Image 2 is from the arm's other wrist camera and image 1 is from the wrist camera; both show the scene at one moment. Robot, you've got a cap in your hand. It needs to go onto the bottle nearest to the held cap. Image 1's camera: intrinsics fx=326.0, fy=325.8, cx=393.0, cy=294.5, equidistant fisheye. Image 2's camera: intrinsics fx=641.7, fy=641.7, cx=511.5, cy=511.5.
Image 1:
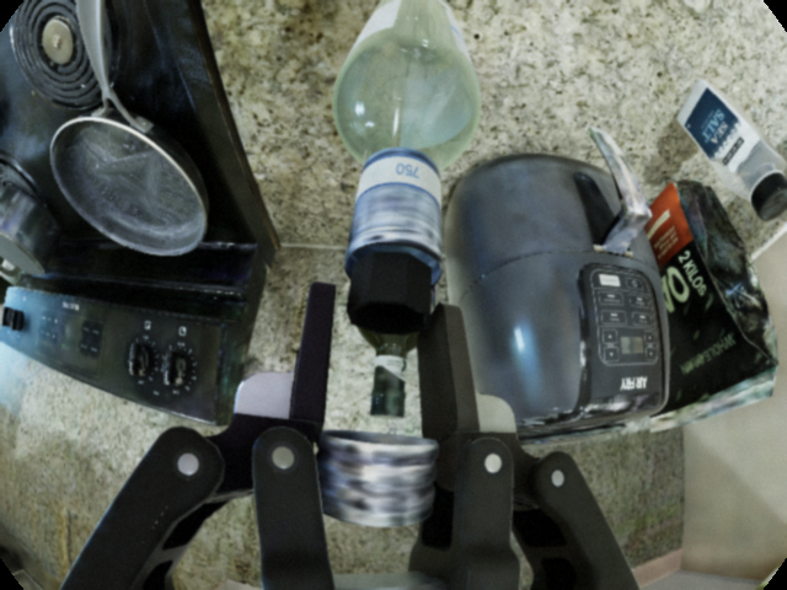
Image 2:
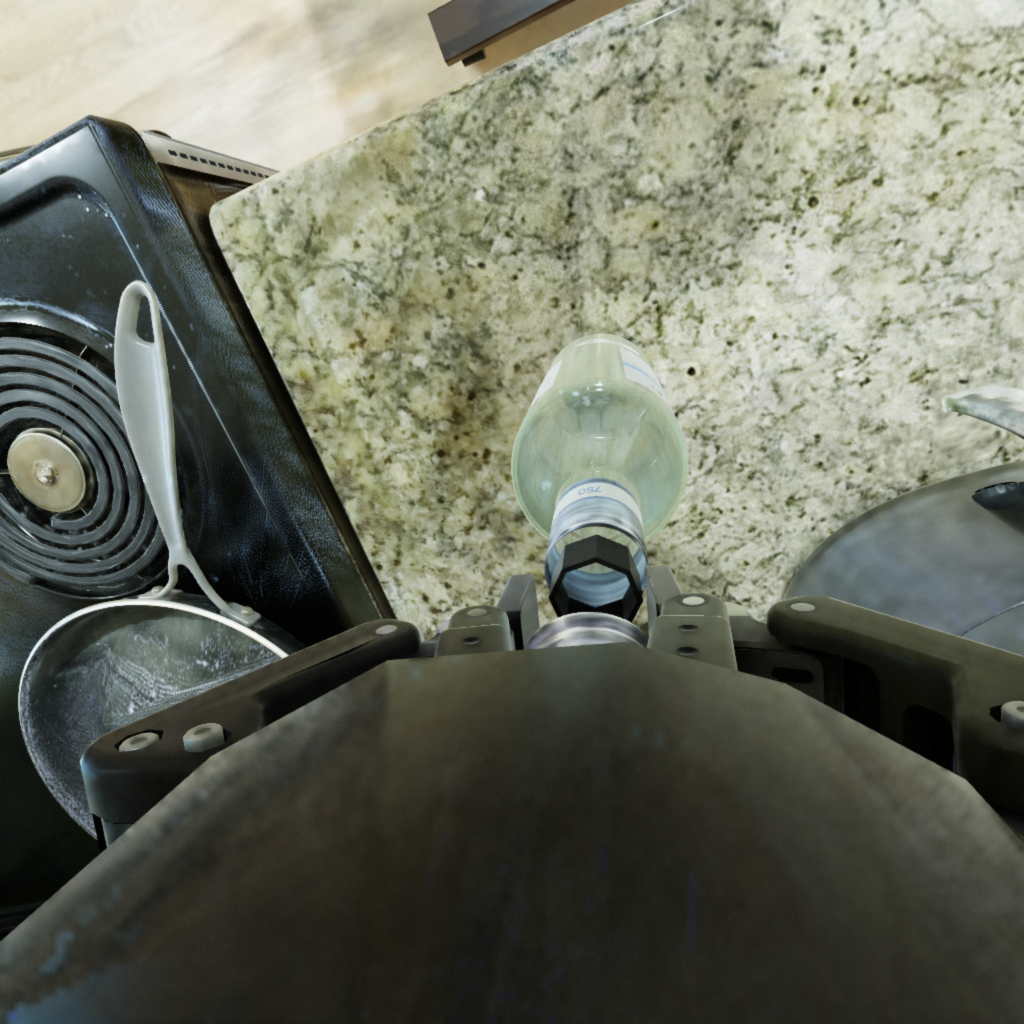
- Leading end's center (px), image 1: (378, 437)
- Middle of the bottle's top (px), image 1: (389, 319)
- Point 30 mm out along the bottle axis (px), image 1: (380, 429)
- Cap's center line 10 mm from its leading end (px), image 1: (374, 476)
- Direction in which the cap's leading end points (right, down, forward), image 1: [0.09, -0.94, 0.34]
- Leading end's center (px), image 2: (590, 665)
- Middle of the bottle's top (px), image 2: (595, 599)
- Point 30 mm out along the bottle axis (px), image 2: (594, 666)
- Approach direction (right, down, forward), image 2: [0.13, -0.36, 0.92]
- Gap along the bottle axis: 32.1 mm
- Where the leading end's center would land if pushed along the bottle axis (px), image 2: (592, 593)
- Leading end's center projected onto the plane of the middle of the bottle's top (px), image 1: (388, 316)
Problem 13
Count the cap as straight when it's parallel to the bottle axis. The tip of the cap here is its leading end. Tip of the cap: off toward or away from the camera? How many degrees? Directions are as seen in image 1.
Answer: Toward, 8°
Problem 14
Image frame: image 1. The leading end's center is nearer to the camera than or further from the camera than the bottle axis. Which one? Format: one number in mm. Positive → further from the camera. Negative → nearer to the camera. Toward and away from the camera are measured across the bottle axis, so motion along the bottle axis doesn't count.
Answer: -1.9
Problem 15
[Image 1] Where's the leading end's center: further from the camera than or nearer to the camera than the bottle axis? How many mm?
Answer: 1.9 mm nearer
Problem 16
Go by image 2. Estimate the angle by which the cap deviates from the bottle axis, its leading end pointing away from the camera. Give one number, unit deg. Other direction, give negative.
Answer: -8
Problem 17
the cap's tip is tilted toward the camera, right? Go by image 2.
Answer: yes
